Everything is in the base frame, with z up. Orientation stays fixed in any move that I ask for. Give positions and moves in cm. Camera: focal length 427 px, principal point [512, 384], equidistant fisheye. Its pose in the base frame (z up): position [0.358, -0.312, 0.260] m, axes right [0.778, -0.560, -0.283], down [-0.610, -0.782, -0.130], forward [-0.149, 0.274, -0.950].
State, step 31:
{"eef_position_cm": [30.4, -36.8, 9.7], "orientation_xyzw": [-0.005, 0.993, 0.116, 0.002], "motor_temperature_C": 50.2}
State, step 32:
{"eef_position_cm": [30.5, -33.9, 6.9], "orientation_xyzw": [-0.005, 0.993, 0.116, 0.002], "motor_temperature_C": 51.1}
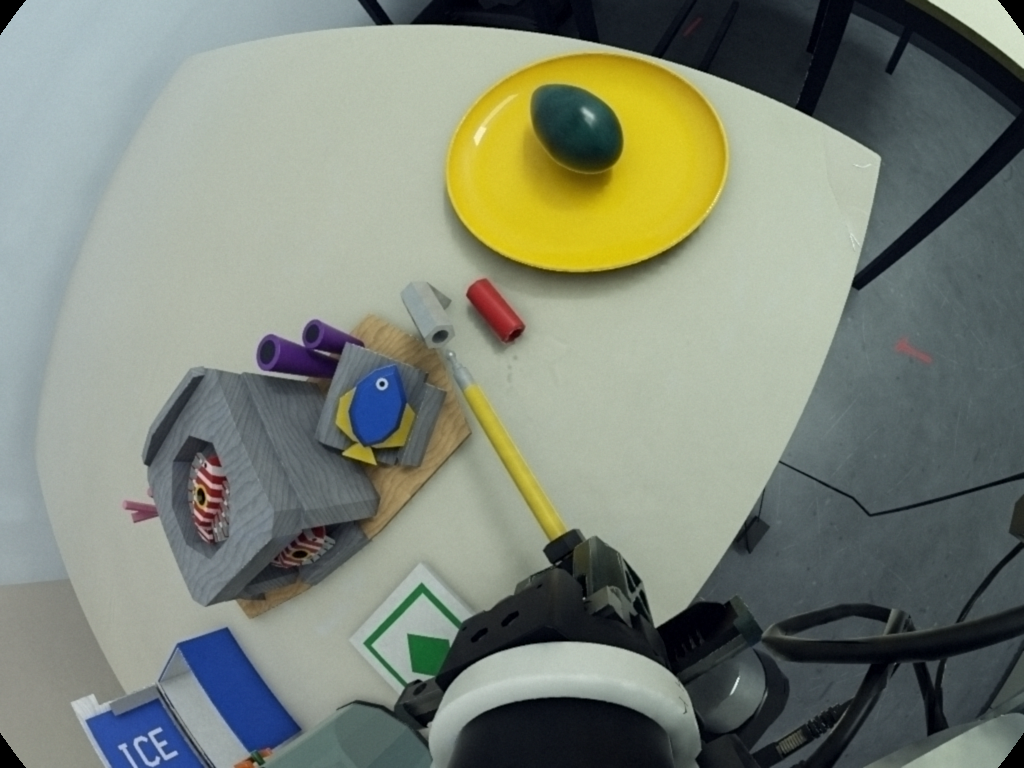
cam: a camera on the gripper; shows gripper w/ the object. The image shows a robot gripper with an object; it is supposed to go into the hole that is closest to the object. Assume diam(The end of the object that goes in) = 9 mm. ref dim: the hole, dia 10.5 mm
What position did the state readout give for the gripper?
[30.5, -33.9, 6.9]
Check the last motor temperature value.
51.1 C
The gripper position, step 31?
[30.4, -36.8, 9.7]
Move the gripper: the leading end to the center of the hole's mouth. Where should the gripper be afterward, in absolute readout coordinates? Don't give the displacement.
[30.6, -33.0, 6.9]
